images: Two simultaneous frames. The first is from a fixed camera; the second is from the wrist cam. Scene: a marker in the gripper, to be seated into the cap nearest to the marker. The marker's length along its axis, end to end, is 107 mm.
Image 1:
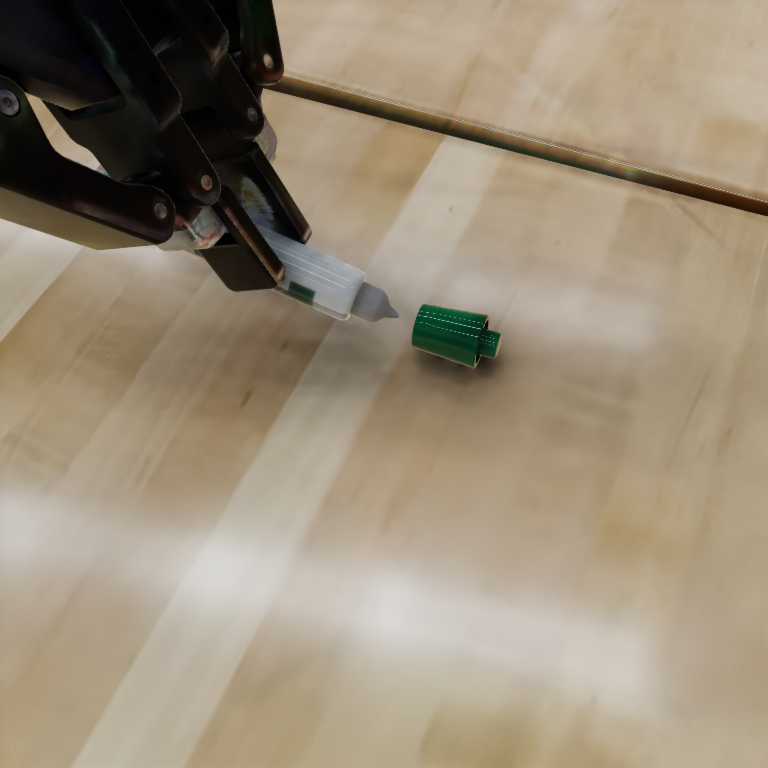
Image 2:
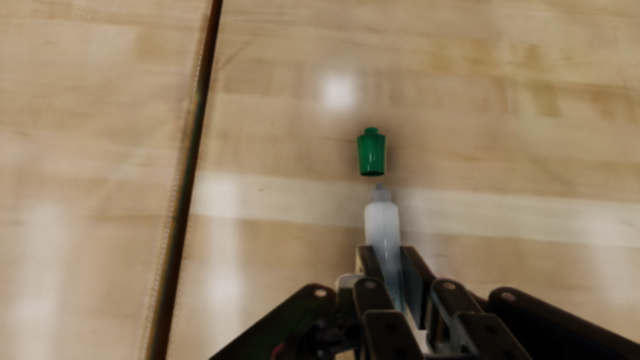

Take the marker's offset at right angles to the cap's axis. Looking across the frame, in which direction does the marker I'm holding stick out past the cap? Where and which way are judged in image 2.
To the right.
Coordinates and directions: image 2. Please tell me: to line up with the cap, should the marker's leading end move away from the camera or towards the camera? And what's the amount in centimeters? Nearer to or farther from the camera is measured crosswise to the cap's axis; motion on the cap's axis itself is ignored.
Away, 0.49 cm
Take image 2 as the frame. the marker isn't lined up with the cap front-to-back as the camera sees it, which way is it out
forward, toward the camera
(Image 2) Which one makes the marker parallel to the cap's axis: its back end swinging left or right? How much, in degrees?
Left, 2°
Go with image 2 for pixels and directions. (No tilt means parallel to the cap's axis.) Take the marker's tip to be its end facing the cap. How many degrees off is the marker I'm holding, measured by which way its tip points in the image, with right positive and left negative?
-2°
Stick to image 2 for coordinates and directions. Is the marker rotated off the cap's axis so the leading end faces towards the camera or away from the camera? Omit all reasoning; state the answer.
Away
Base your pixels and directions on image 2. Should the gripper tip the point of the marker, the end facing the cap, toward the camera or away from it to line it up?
Toward the camera
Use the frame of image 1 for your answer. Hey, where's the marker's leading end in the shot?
(398, 316)
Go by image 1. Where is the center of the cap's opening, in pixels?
(418, 325)
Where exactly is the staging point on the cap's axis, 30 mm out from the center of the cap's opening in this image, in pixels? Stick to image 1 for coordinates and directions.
(334, 303)
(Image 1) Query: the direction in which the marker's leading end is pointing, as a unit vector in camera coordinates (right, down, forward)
[0.91, 0.41, -0.01]
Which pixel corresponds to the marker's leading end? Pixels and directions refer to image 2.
(378, 181)
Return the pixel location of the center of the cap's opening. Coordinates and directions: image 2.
(372, 173)
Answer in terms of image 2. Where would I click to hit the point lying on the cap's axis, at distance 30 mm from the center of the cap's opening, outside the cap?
(373, 225)
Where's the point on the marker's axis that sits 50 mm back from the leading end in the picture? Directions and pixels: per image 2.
(385, 272)
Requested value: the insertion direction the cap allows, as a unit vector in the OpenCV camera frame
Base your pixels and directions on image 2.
[0.01, -0.98, 0.21]
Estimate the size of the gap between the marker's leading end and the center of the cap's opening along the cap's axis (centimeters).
0.58 cm
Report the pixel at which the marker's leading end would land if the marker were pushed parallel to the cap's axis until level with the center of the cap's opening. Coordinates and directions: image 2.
(378, 171)
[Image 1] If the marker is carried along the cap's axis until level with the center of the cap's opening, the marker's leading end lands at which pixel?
(415, 321)
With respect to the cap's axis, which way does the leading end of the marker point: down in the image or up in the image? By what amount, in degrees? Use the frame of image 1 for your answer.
Down, 9°
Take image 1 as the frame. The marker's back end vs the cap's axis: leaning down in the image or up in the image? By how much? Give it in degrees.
Up, 9°
